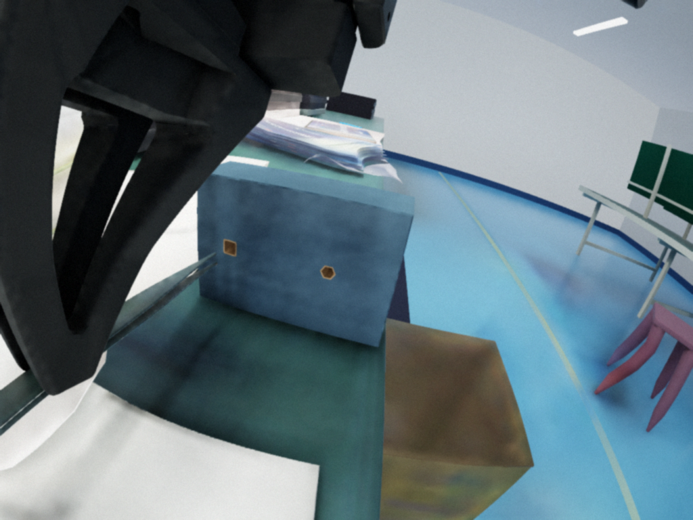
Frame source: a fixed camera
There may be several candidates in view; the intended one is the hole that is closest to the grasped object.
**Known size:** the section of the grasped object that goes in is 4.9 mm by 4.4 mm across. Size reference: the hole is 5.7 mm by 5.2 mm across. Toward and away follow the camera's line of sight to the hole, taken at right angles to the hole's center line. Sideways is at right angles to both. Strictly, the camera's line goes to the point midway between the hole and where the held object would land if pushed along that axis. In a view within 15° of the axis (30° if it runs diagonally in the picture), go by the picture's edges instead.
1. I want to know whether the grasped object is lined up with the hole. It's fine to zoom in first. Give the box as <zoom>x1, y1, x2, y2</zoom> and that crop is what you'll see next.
<zoom>160, 200, 260, 300</zoom>
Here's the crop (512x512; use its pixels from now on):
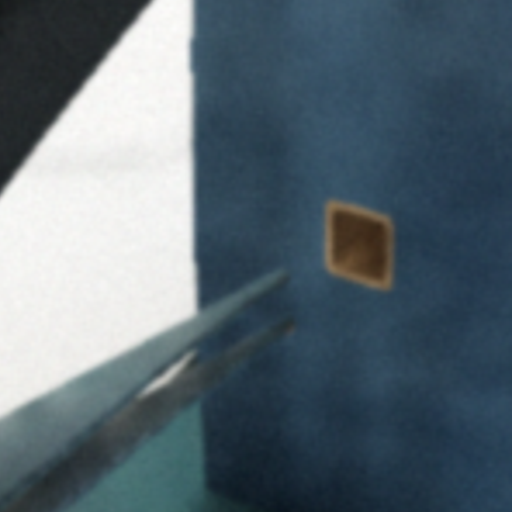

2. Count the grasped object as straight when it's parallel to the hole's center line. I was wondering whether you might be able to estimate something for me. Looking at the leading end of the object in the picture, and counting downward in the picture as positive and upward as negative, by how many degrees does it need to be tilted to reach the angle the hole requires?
-4°

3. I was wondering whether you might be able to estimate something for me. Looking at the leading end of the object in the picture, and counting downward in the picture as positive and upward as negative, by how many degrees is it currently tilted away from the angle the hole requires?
+4°

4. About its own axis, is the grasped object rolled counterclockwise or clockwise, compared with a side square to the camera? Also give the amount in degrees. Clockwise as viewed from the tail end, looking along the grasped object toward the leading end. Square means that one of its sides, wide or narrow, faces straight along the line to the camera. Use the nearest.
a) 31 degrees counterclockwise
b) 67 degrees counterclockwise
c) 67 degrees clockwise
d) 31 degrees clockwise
d

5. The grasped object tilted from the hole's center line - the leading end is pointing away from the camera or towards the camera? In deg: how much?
away, 4 degrees

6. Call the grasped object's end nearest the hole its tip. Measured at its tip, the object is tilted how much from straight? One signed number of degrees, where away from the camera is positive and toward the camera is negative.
+4°
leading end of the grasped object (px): (288, 298)
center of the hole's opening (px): (359, 245)
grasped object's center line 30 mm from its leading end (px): (53, 447)
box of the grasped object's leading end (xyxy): [279, 268, 297, 328]
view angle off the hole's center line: 38 degrees
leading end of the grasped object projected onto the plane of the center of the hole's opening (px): (354, 246)
